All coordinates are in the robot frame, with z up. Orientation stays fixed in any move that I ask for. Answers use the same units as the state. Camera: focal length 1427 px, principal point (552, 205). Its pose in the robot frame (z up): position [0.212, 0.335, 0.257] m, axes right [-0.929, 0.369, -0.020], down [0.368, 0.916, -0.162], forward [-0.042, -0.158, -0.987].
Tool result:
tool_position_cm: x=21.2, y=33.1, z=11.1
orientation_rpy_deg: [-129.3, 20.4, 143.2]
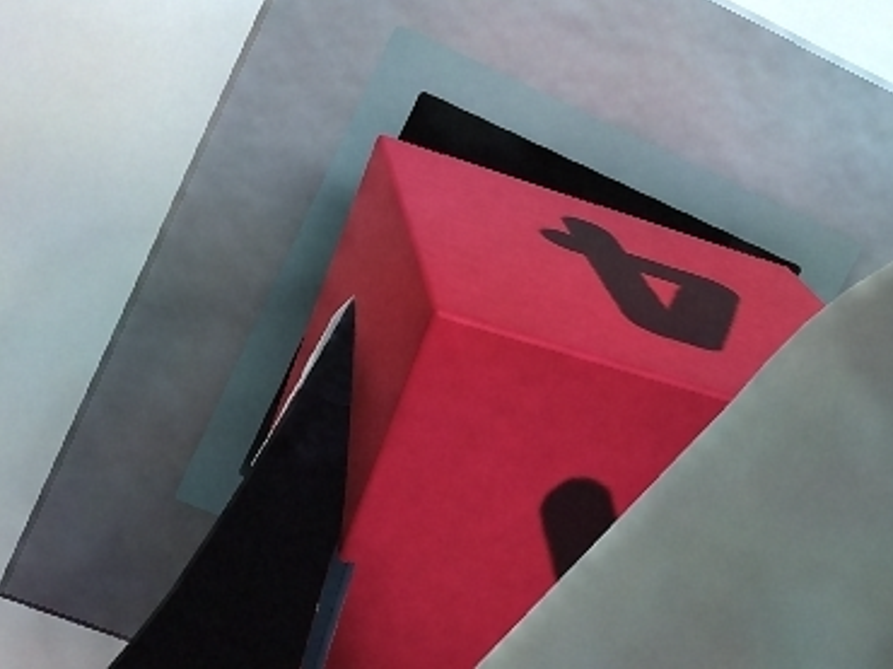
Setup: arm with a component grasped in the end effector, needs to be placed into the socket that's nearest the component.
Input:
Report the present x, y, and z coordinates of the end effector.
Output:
x=21.2, y=33.1, z=11.1
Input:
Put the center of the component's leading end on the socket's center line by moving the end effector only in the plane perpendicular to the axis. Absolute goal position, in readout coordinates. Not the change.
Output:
x=21.0, y=33.2, z=11.1
